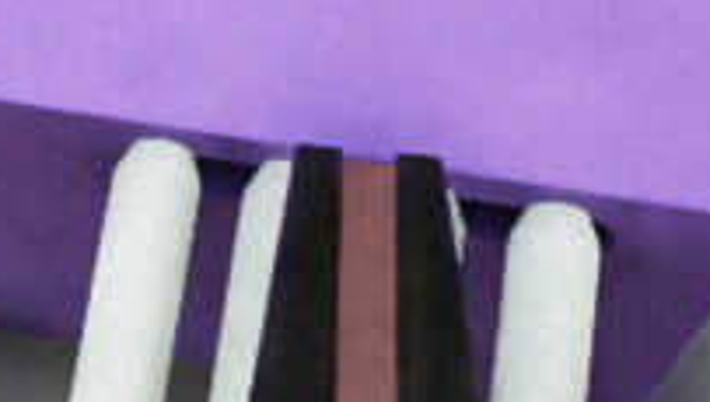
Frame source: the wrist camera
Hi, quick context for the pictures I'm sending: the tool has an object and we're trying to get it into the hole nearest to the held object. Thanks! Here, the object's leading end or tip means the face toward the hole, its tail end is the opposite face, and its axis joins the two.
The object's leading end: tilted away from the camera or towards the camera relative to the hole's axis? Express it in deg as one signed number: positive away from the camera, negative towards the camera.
-3
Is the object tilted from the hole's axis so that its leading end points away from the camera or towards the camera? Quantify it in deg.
3° towards
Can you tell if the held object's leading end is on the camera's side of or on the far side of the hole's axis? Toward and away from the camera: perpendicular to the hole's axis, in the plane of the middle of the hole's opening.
camera's side
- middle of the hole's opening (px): (369, 202)
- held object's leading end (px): (357, 181)
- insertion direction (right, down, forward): [0.20, -0.89, 0.41]
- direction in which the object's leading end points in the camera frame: [0.19, -0.91, 0.36]
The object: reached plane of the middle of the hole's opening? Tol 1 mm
yes
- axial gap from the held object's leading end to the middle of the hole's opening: 0.6 mm
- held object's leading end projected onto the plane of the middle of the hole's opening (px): (358, 175)
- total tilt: 3°
